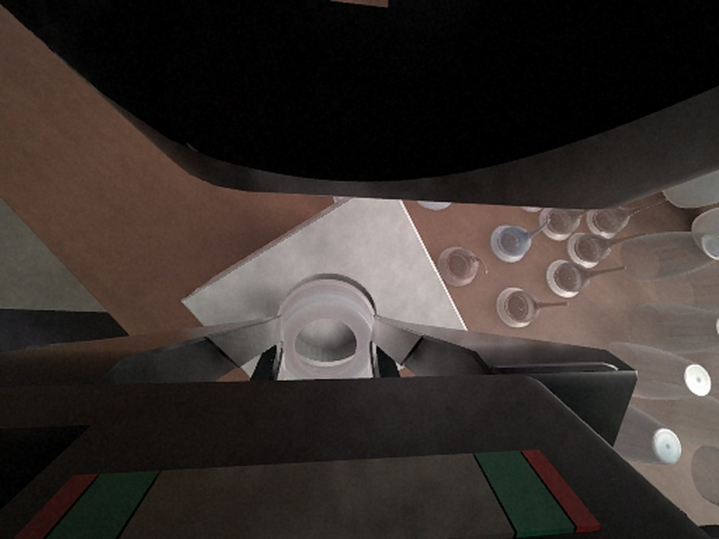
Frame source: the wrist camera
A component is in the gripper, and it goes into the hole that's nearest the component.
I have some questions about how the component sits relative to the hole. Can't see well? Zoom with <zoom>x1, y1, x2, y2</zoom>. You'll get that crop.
<zoom>230, 230, 420, 420</zoom>
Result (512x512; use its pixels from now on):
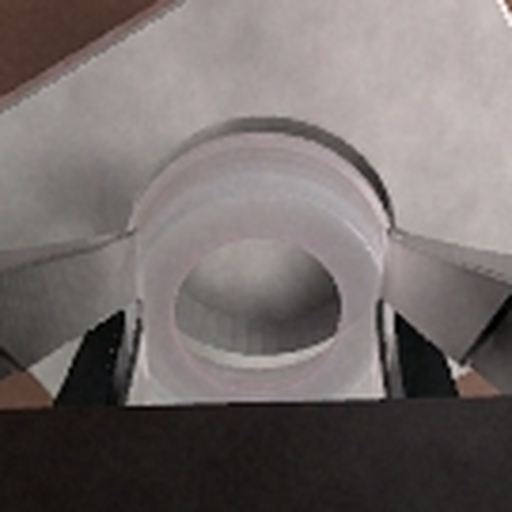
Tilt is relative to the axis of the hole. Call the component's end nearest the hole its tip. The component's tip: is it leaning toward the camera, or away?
away
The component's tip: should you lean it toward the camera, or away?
toward
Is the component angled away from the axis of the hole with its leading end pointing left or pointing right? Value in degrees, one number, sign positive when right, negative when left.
-1
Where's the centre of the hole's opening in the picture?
(264, 242)
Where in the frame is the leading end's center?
(261, 259)
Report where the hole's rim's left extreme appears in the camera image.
(128, 235)
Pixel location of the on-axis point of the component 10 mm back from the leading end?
(260, 288)
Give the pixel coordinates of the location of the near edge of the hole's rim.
(273, 116)
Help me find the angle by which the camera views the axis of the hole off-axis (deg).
28
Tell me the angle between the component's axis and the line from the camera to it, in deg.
26
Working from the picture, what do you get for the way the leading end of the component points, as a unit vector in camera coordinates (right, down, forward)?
[-0.10, -0.23, 0.97]
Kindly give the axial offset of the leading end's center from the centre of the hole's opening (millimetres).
6.0
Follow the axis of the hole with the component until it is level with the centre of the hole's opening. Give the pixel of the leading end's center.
(262, 242)
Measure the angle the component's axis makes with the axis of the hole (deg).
4
